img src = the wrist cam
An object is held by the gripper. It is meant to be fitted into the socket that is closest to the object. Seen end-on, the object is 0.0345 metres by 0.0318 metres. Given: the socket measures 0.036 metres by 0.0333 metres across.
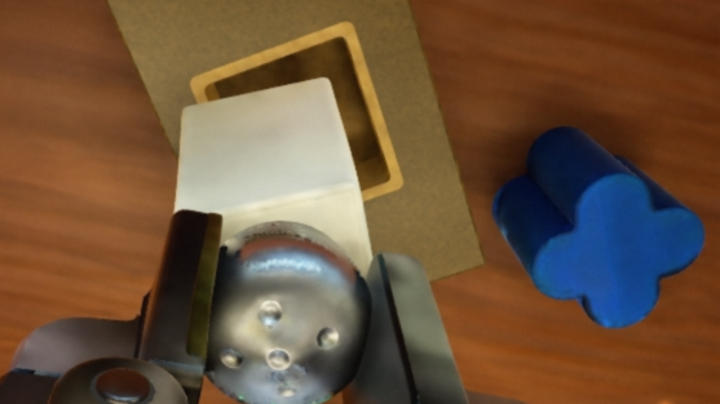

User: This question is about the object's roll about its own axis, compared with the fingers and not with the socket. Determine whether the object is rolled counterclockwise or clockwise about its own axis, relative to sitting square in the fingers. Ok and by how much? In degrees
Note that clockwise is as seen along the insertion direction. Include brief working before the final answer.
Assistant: Across its leading end, its midline runs from (200, 181) to (343, 152)
Square in the fingers, that would run from (199, 152) to (342, 181)
So it's rolled about 25° counterclockwise
=> Counterclockwise, 25°
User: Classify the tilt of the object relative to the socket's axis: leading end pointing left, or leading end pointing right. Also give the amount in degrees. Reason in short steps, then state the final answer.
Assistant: Leading end at (271, 167)
50 mm back along its center line: (277, 262)
If it were straight, that would be at (273, 270)
The difference has a component of 4.9 px right
At about 6.24 px/mm, that's 4.9 / 6.24 = 0.8 mm
Its rear end leans asin(0.8 / 50) = 1° that way, so its leading end points left
=> Left, 1°
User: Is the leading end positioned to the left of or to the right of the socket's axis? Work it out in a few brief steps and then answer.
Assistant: Leading end at (271, 167), socket at (300, 134)
Gap along the axis ≈ 10.0 mm
Pushed straight in, it lands at (271, 152)
Its miss has a component of 29.6 px left
Scale that way ≈ 4.39 px/mm
Offset = 29.6 / 4.39 = 6.7 mm
=> Left
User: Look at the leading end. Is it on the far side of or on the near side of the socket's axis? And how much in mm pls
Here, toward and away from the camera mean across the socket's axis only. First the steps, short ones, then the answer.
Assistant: Leading end at (271, 167), socket at (300, 134)
Gap along the axis ≈ 10.0 mm
Pushed straight in, it lands at (271, 152)
Its miss has a component of 15.6 px to the far side
Scale that way ≈ 4.2 px/mm
Offset = 15.6 / 4.2 = 3.7 mm
=> Far side, 3.7 mm
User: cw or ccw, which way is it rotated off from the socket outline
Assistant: cw
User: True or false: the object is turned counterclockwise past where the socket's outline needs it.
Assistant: False
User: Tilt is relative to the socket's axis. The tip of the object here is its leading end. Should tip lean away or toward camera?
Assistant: toward
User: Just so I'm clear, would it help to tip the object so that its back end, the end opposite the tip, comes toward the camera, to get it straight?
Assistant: No
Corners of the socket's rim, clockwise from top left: (201, 86), (344, 34), (392, 180), (259, 226)
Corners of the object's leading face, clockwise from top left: (180, 105), (328, 74), (357, 224), (219, 252)
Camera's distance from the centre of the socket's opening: 18.5 cm
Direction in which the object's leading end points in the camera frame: [-0.06, -0.37, 0.93]
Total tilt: 2°
